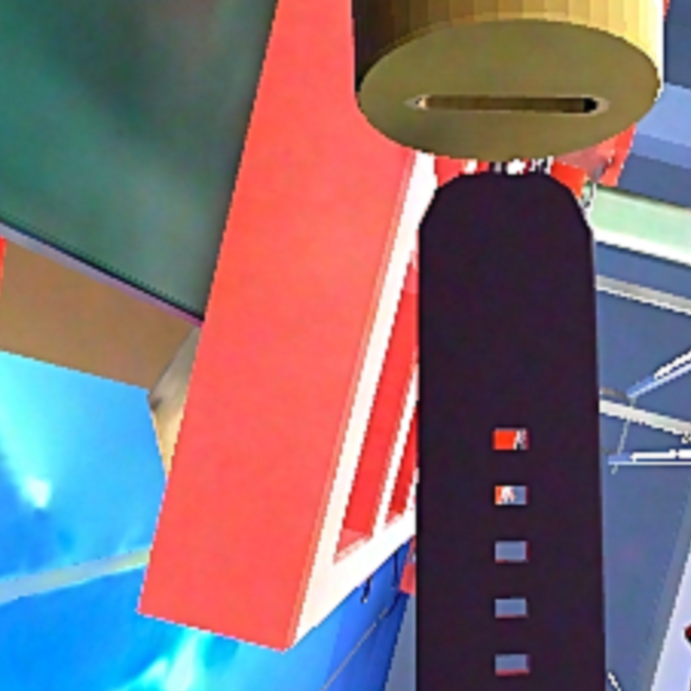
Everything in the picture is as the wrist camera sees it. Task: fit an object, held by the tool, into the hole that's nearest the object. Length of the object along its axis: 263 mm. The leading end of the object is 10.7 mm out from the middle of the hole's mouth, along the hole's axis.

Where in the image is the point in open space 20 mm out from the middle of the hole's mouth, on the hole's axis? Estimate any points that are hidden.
(515, 269)

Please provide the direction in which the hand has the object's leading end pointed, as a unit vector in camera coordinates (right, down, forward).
[-0.03, -1.00, 0.01]

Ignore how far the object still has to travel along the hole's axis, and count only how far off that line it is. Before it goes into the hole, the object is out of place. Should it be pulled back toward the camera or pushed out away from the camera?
Pushed out

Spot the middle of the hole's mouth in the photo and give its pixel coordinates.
(509, 103)

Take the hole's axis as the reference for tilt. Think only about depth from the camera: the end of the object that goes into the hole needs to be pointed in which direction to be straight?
Toward the camera

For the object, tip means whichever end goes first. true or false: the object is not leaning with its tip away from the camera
false

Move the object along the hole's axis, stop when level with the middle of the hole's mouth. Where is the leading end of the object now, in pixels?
(500, 81)

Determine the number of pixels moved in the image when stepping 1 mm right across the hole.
8.3

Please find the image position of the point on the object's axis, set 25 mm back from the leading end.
(511, 394)

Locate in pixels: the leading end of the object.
(504, 175)

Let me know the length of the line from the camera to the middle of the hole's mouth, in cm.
11.3 cm

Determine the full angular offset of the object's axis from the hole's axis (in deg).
2
